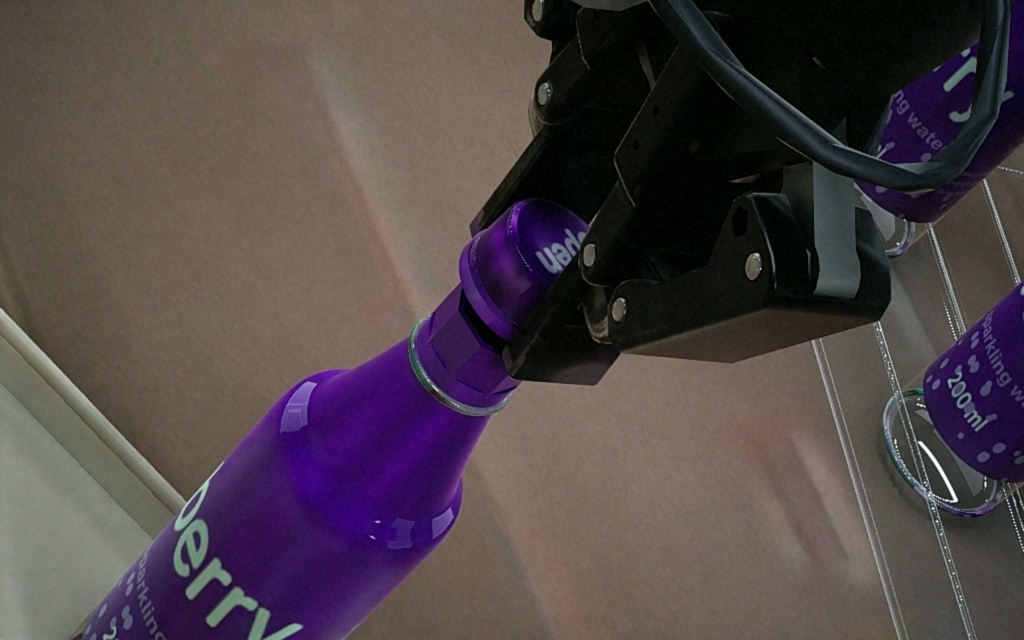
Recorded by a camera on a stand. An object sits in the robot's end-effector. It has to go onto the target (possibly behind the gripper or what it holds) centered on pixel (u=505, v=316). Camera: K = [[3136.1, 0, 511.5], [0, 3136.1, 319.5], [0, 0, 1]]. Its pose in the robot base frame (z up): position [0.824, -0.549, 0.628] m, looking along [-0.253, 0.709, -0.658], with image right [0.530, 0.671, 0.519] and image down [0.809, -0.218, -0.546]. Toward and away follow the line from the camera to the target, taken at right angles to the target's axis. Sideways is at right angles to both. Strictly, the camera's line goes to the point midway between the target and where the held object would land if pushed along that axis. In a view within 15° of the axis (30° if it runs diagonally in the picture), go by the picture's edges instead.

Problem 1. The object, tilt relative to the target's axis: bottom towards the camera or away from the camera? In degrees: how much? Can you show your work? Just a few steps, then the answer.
Bottom at (514, 293)
10 mm back along its center line: (542, 268)
If it were straight, that would be at (538, 267)
The difference has a component of 2.4 px away from the camera
At about 3.06 px/mm, that's 2.4 / 3.06 = 0.8 mm
Its top leans asin(0.8 / 10) = 5° that way, so its bottom points towards the camera
Answer: Towards, 5°
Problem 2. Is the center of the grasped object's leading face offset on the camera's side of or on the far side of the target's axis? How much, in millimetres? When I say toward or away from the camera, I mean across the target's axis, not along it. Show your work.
Bottom at (514, 293), target at (505, 316)
Gap along the axis ≈ 4.0 mm
Pushed straight on, it lands at (504, 304)
Its miss has a component of 8.5 px away from the camera
Scale that way ≈ 3.09 px/mm
Offset = 8.5 / 3.09 = 2.8 mm
Answer: Far side, 2.8 mm
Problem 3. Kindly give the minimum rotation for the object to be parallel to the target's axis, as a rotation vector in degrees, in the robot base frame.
[5, -2, 0]
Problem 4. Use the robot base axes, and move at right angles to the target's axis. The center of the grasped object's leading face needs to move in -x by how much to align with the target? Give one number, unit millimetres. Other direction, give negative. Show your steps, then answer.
Move right ≈ 2.0 mm, along [0.94, 0.34, 0.00]
Move away from the camera ≈ -2.8 mm, along [-0.34, 0.94, 0.00]
x: 2.0 × 0.94 + -2.8 × -0.34 = 2.8 mm
Answer: -2.8
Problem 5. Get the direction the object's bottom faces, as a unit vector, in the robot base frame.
[-0.03, -0.09, -0.99]
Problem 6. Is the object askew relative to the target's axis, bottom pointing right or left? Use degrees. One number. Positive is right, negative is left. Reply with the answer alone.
-4
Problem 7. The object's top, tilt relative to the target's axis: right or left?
Right
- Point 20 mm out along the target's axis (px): (555, 264)
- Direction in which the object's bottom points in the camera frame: [-0.60, 0.54, 0.60]
